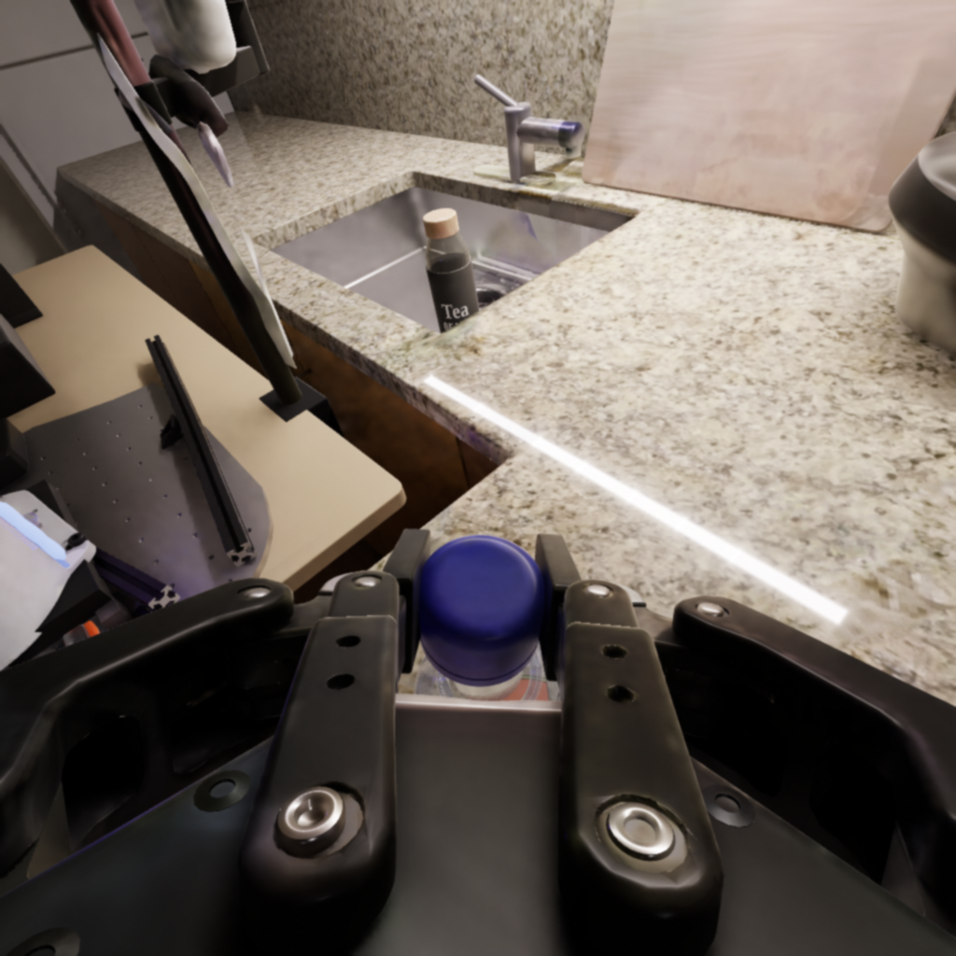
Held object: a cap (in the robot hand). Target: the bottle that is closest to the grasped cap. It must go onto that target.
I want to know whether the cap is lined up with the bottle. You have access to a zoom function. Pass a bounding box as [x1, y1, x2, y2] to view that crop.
[350, 550, 540, 740]
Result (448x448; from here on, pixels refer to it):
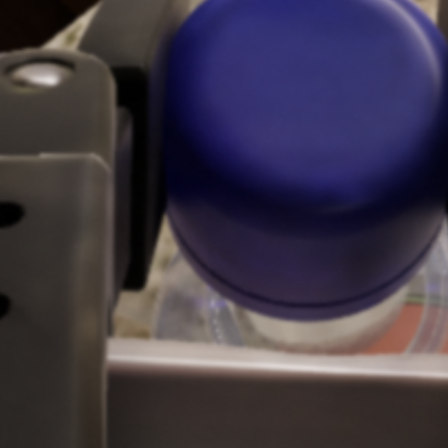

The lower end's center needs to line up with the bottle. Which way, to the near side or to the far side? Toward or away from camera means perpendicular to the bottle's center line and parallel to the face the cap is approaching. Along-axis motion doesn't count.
far side

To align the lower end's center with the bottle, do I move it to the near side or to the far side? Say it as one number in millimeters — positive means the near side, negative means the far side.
-3

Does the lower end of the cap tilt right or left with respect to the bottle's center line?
left

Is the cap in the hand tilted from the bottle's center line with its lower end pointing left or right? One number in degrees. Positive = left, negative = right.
9

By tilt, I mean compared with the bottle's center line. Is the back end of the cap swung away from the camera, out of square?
No

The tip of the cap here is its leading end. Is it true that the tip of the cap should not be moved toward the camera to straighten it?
No
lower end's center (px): [305, 181]
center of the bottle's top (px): [307, 220]
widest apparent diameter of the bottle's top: 213 px
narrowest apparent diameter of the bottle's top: 194 px
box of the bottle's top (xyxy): [204, 127, 411, 325]
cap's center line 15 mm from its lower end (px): [308, 112]
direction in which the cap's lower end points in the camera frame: [-0.02, 0.68, 0.73]
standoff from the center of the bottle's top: 14 mm
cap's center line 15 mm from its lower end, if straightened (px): [284, 111]
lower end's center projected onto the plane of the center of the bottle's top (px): [322, 237]
